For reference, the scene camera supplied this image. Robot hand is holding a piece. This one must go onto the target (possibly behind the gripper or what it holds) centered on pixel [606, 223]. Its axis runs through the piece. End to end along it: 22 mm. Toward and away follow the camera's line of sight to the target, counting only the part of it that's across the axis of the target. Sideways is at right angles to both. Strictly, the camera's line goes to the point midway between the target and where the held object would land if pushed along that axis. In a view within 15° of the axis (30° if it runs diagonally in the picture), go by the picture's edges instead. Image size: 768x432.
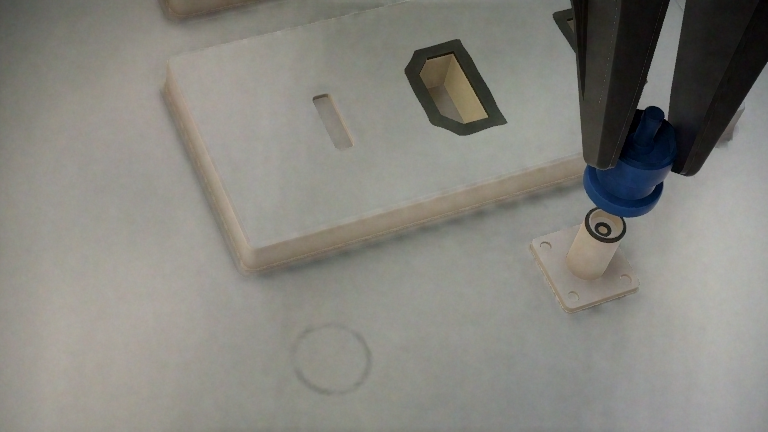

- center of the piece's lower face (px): (621, 186)
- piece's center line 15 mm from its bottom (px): (643, 138)
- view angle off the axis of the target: 37°
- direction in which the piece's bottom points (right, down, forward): [-0.12, 0.55, 0.83]
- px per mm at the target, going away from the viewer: 4.1
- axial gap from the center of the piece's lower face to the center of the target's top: 16.2 mm
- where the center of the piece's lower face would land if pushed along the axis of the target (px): (597, 232)
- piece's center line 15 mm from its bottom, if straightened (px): (645, 138)

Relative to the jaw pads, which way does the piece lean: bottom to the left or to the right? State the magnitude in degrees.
0°

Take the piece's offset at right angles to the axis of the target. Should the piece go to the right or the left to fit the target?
It should go to the right.

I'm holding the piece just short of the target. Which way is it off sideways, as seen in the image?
Left.

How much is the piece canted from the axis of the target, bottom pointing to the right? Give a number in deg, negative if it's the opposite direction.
+1

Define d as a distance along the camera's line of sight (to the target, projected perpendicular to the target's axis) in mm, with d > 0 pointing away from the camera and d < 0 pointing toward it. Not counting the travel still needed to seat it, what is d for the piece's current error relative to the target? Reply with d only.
-2.9

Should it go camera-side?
No.
